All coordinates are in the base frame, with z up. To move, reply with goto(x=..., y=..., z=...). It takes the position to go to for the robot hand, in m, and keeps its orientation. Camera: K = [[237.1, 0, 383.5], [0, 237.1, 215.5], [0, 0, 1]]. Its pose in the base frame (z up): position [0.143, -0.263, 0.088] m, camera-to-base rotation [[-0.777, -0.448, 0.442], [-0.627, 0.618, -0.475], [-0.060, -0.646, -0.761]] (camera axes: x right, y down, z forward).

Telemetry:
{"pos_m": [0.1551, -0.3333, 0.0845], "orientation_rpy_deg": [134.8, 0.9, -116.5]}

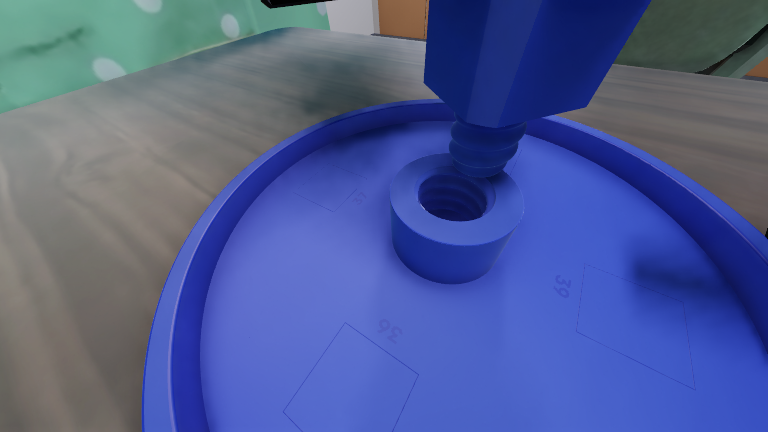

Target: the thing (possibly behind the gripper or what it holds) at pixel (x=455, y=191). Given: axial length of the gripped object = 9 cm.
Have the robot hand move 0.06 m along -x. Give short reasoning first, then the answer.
Now at [0.1551, -0.3333, 0.0845]
Move by [-0.0600, 0.0000, 0.0000]
x: 0.1551 - 0.0600 = 0.0951
y: -0.3333 + 0.0000 = -0.3333
z: 0.0845 + 0.0000 = 0.0845
=> goto(x=0.0951, y=-0.3333, z=0.0845)
